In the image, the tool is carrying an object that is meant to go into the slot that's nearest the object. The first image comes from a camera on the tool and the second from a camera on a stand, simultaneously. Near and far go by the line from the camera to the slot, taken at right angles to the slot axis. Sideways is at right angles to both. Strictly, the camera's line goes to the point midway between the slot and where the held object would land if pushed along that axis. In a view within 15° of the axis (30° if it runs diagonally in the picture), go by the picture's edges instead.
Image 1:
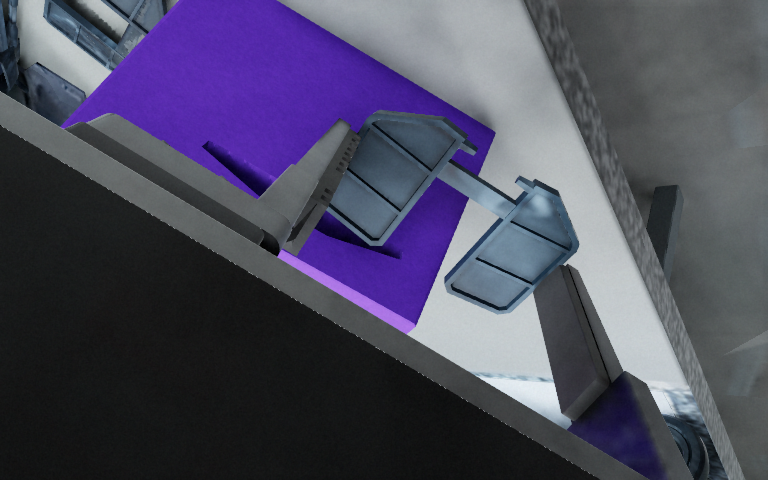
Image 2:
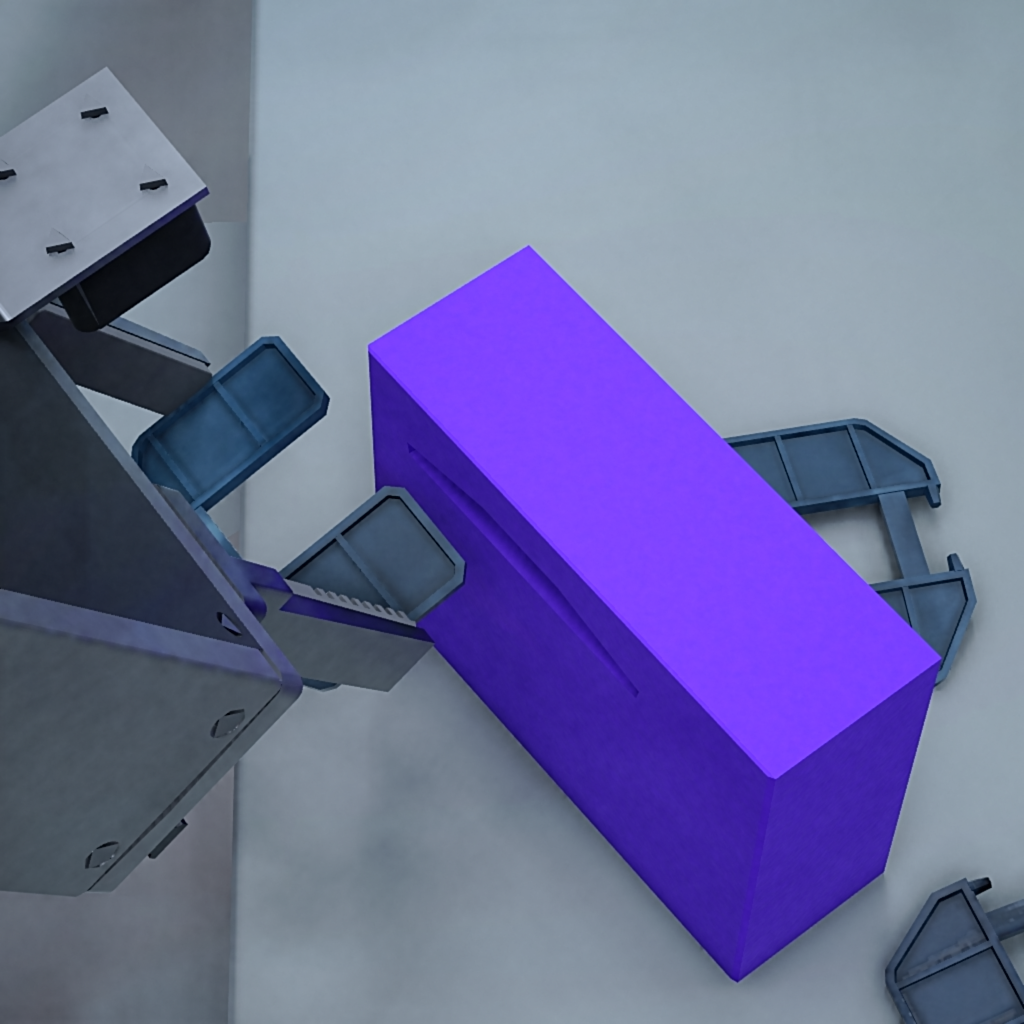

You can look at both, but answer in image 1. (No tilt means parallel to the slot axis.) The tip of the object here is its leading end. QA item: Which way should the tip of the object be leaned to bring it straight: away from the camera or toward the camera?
The tip should be leaned 19° away from the camera.
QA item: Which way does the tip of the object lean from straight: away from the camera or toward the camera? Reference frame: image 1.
The tip leans 19° toward the camera.
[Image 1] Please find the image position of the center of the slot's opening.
[301, 206]
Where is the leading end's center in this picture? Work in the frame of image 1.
[411, 262]
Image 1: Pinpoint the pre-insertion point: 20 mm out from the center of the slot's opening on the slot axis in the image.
[320, 171]
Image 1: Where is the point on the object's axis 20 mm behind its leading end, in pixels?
[449, 217]
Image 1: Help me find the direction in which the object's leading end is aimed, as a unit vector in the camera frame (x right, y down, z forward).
[-0.48, 0.62, 0.62]
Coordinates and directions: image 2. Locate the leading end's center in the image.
[368, 445]
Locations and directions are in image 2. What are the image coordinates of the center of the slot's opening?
[520, 560]
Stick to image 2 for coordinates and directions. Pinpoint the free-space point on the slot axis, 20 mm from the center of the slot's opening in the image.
[430, 620]
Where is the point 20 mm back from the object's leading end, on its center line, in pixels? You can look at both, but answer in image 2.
[282, 515]
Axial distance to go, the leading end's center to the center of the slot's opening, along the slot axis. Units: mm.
7.2 mm
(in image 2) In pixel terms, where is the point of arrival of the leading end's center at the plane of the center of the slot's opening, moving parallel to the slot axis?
[401, 424]
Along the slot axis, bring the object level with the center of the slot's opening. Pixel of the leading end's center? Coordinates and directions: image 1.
[401, 272]
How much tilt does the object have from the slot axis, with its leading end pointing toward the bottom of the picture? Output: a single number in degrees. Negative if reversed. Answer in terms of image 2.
-6
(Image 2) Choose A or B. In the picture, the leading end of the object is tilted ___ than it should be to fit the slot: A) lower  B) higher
B
